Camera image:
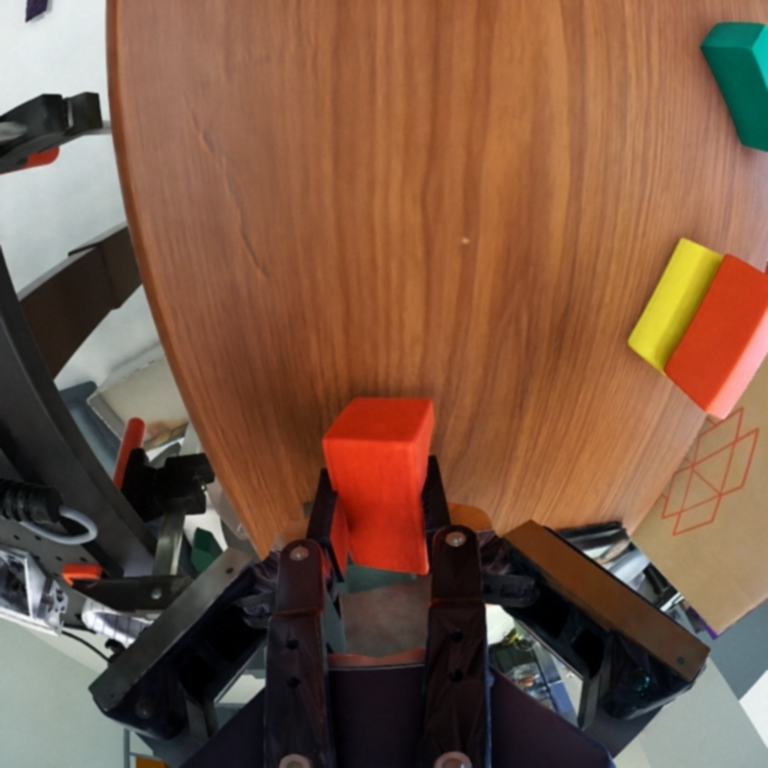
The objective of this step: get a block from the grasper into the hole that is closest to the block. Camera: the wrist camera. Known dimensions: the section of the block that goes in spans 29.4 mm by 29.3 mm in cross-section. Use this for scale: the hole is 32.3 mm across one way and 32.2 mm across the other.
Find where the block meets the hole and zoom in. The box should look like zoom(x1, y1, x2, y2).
zoom(230, 360, 530, 660)
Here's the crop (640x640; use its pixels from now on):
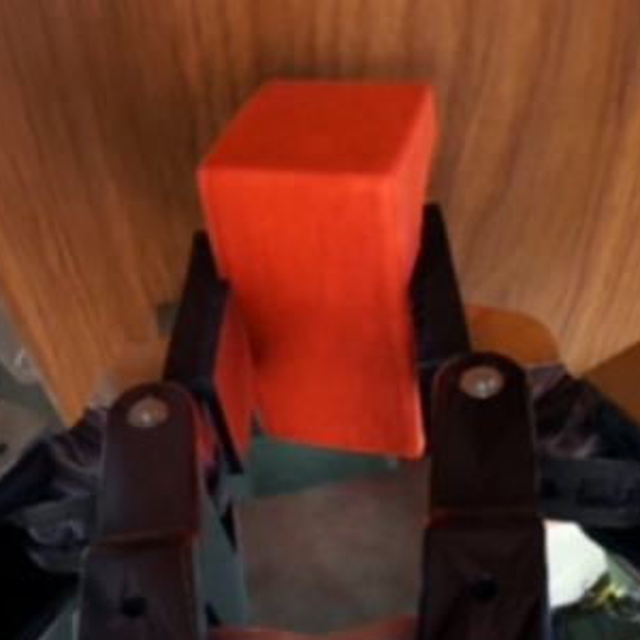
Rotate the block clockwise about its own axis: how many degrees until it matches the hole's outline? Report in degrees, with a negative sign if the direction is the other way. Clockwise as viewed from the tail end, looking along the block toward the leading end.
-27
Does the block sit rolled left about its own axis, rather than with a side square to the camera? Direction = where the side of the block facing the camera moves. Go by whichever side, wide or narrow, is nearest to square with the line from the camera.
yes
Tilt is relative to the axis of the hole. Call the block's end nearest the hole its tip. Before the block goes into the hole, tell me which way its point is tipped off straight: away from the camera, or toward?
Toward
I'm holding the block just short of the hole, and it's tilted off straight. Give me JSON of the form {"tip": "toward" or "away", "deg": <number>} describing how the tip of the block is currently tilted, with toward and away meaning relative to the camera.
{"tip": "toward", "deg": 13}
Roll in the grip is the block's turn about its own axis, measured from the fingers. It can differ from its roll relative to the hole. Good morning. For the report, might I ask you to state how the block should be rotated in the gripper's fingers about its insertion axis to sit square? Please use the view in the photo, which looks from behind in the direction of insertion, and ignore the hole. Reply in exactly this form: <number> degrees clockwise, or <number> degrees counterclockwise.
17 degrees counterclockwise
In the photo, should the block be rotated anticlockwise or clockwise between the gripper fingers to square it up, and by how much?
It should be rotated 17° anticlockwise between the fingers.
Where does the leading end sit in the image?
x=360, y=393
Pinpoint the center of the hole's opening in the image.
x=301, y=414
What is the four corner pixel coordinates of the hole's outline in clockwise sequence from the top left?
x=212, y=364, x=362, y=333, x=401, y=466, x=232, y=502
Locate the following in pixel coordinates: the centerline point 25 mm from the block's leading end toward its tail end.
x=346, y=297
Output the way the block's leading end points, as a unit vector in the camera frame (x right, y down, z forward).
[0.12, 0.91, 0.40]
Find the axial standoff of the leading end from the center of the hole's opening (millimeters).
7.4 mm
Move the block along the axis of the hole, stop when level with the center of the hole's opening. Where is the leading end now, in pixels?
x=363, y=411
